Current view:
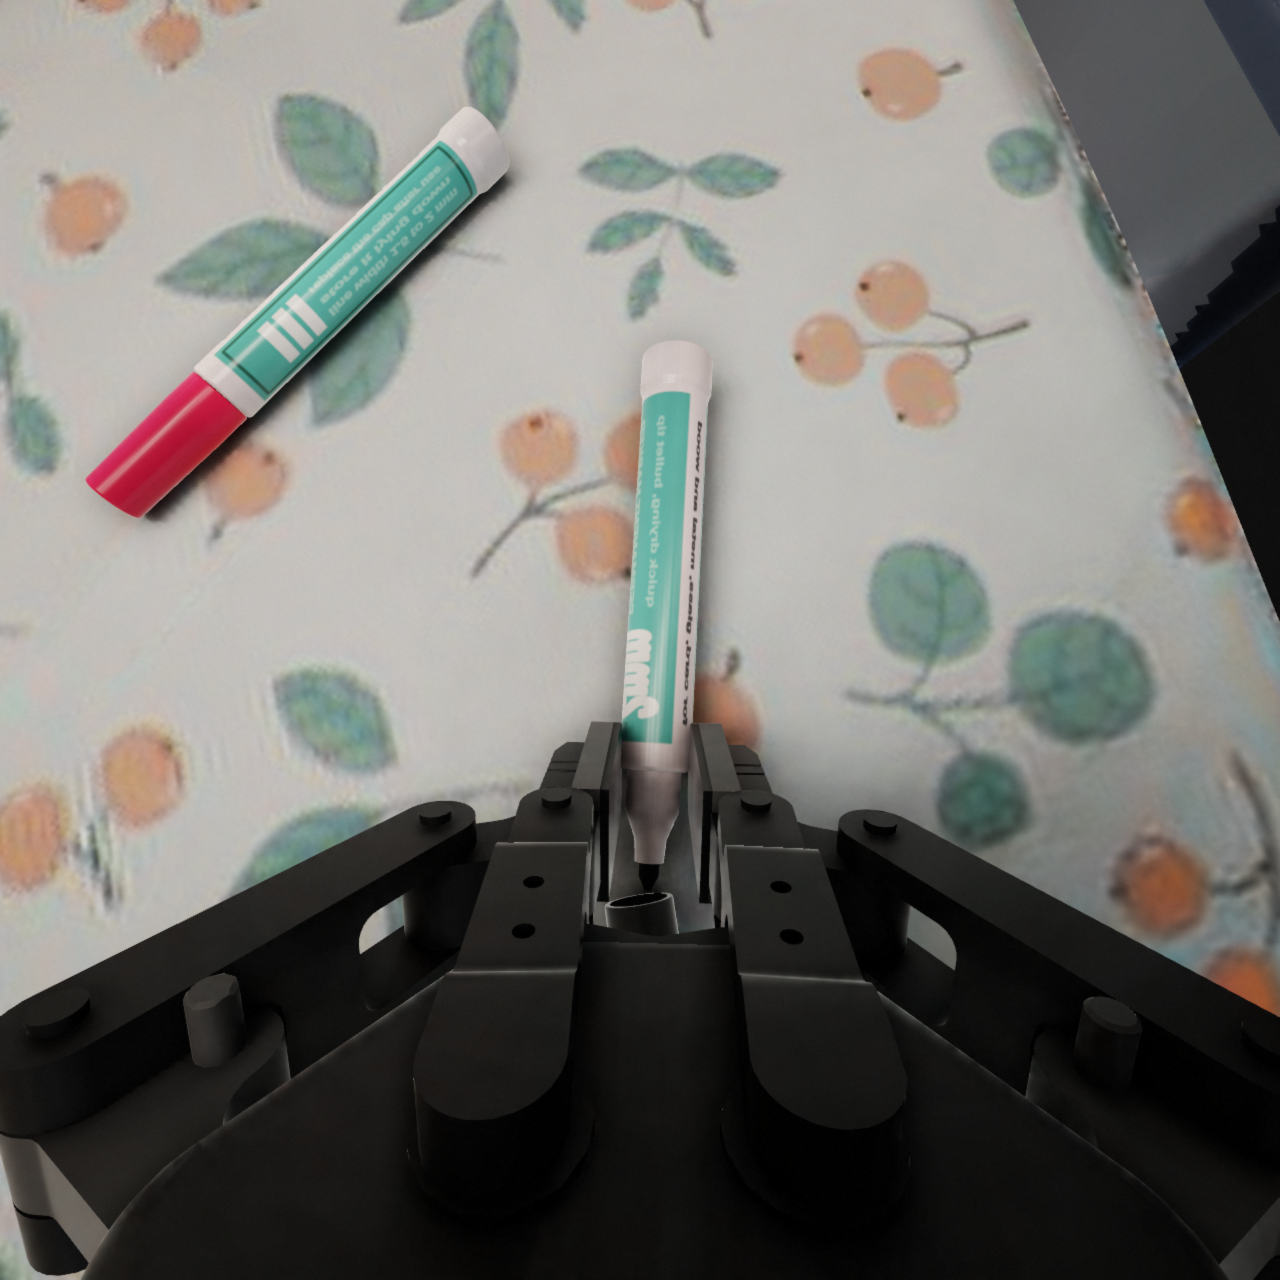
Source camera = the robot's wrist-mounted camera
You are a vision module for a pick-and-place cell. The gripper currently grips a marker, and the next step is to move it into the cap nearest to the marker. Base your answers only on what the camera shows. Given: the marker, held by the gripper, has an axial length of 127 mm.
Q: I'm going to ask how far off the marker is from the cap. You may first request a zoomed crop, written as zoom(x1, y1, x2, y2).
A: zoom(520, 770, 720, 970)
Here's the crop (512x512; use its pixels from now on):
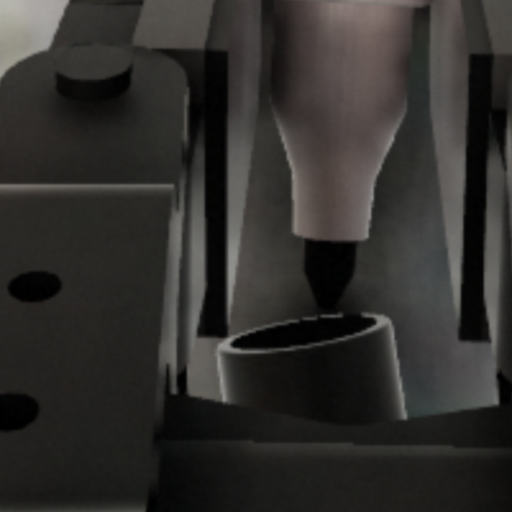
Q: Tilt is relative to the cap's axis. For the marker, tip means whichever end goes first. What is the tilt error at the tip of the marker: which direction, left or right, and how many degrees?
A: Left, 12°
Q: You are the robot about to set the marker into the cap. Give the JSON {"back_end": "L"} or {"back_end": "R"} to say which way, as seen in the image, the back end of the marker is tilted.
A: {"back_end": "R"}
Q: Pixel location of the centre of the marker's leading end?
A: (326, 307)
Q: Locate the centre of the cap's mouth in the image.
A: (303, 332)
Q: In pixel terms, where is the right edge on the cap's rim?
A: (377, 320)
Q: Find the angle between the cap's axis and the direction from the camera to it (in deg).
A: 81
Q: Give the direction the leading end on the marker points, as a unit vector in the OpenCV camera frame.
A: [-0.06, 0.99, -0.16]
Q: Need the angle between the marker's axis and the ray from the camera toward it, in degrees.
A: 79
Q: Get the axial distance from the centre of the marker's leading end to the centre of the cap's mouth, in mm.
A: 1.8
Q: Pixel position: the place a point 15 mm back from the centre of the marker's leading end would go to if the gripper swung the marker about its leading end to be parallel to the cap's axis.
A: (301, 129)
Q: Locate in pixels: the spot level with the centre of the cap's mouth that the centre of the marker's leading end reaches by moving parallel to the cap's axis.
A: (329, 328)
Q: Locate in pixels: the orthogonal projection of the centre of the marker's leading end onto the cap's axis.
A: (300, 310)
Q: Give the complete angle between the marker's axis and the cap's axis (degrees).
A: 12
